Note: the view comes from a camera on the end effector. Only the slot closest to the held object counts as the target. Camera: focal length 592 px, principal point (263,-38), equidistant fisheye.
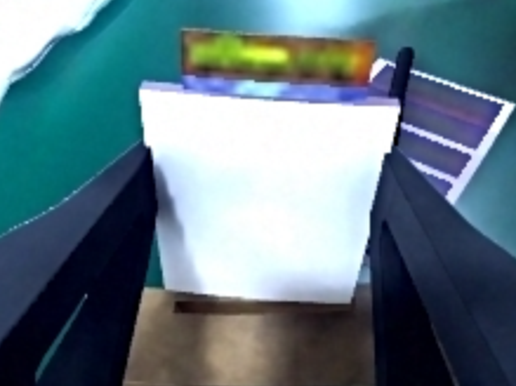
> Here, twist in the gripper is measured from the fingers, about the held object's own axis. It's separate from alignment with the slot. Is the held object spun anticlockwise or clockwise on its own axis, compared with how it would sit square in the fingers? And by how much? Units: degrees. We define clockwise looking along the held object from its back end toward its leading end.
0°
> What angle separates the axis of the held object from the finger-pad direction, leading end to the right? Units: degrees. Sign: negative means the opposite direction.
0
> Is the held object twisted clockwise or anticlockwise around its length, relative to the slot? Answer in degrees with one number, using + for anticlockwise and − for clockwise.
0
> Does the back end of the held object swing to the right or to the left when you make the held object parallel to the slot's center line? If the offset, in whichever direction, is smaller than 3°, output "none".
Left
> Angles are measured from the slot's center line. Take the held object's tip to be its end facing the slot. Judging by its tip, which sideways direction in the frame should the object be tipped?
Right
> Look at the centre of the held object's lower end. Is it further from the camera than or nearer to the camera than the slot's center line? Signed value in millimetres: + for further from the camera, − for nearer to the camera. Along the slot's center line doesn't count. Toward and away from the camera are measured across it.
0.4
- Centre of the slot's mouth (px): (262,307)
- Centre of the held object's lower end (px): (257,294)
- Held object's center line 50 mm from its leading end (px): (268,153)
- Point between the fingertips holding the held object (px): (266,166)
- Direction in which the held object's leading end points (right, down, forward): [-0.05, 0.90, 0.44]
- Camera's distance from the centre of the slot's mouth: 15.5 cm
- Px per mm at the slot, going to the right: 4.0
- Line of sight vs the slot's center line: 29°
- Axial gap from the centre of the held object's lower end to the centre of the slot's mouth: 6.5 mm
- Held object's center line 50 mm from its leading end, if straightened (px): (211,164)
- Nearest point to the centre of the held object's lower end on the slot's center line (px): (257,296)
